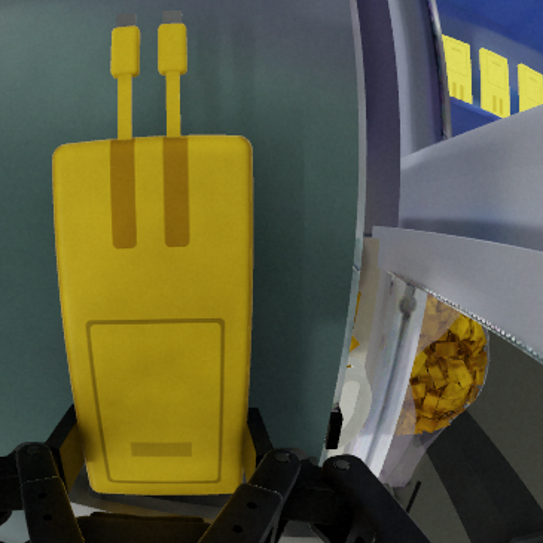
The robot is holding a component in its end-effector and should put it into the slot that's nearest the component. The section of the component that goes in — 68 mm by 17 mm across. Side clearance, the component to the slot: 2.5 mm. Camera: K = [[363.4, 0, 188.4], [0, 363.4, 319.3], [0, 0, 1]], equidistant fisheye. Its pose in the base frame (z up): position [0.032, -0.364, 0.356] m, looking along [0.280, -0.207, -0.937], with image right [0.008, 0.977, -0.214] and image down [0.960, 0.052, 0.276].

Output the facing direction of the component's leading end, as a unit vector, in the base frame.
[1.00, 0.01, 0.00]
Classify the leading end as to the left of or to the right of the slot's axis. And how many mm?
left, 0.2 mm
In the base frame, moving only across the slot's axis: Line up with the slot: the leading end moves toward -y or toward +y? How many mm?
+y, 1.3 mm
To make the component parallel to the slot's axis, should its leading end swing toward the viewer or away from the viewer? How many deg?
0°
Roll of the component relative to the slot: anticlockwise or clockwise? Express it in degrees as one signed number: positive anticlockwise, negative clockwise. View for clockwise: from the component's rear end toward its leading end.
12
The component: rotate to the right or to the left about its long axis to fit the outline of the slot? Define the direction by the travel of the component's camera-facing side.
left
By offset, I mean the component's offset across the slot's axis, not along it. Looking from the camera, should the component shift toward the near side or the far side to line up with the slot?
Near side
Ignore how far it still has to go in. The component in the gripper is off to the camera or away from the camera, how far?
Away from the camera, 3.7 mm.
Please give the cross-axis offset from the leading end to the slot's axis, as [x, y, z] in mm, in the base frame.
[0.0, 1.3, 3.5]
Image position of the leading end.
[166, 486]
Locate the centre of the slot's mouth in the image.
[166, 494]
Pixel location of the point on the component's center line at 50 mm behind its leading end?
[159, 391]
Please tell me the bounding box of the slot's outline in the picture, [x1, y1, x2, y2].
[83, 466, 250, 522]
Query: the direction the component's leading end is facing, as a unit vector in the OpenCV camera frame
[0.02, 0.96, 0.28]
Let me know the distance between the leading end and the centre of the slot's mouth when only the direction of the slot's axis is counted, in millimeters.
1.4 mm
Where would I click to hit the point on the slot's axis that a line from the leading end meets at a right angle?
[166, 492]
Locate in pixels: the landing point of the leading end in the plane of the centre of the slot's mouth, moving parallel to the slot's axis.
[166, 489]
